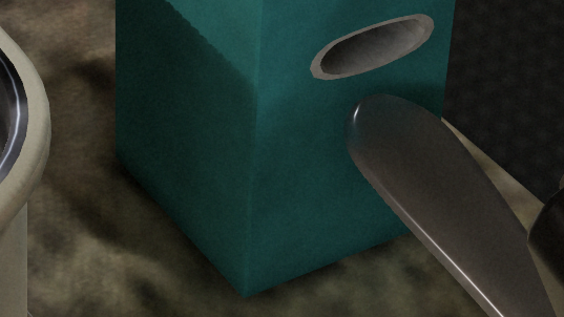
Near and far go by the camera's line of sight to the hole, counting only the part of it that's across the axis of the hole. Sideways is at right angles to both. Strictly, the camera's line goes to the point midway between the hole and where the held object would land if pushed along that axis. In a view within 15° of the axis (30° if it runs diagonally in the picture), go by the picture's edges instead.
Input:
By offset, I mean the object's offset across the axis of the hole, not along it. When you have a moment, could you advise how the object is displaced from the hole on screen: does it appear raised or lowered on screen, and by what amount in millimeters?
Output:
Lowered, 7.6 mm
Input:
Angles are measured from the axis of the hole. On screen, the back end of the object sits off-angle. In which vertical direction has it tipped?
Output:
Down
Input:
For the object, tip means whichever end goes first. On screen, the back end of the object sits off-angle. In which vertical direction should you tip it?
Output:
Up
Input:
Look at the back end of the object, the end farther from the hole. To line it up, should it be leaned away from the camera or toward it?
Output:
Toward it
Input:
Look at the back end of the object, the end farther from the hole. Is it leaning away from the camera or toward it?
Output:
Away
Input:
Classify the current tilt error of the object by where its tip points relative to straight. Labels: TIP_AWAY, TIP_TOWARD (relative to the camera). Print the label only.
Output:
TIP_TOWARD
